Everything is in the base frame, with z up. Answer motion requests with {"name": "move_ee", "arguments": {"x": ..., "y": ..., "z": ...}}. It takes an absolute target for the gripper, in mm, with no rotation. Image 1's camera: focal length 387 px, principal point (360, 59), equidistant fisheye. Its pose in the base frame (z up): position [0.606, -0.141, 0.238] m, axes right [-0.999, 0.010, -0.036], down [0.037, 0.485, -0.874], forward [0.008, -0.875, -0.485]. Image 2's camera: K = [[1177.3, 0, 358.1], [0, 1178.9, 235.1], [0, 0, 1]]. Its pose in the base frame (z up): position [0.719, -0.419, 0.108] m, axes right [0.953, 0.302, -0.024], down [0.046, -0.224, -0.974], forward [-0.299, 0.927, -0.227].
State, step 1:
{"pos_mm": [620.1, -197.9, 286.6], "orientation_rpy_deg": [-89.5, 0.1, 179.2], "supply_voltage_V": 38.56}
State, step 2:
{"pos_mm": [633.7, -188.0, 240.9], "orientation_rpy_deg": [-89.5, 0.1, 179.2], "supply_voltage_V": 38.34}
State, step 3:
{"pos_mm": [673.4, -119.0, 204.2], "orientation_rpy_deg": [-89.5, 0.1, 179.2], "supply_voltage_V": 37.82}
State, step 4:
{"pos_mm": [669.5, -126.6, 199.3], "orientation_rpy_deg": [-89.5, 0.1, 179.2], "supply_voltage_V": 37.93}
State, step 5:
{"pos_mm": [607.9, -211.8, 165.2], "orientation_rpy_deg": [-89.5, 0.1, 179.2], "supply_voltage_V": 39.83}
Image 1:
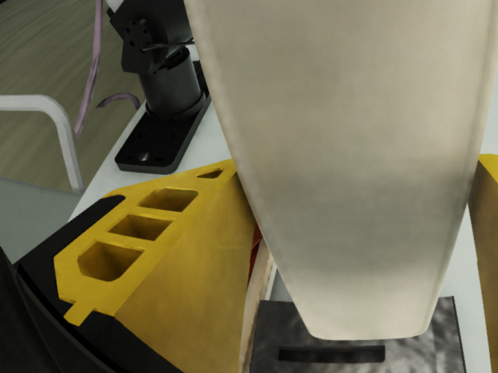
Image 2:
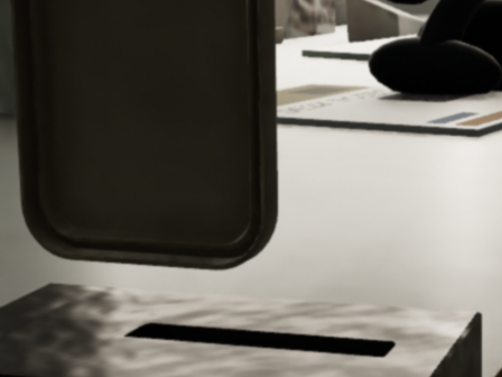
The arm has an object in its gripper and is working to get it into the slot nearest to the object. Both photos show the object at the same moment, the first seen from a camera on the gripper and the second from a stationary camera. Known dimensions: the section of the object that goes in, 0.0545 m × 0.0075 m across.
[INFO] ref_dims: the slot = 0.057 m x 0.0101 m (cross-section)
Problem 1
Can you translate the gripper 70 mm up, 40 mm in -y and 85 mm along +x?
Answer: {"name": "move_ee", "arguments": {"x": 692.9, "y": -251.8, "z": 235.2}}
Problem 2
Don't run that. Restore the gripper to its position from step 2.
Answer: {"name": "move_ee", "arguments": {"x": 633.7, "y": -188.0, "z": 240.9}}
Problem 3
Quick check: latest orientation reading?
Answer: [-89.5, 0.1, 179.2]
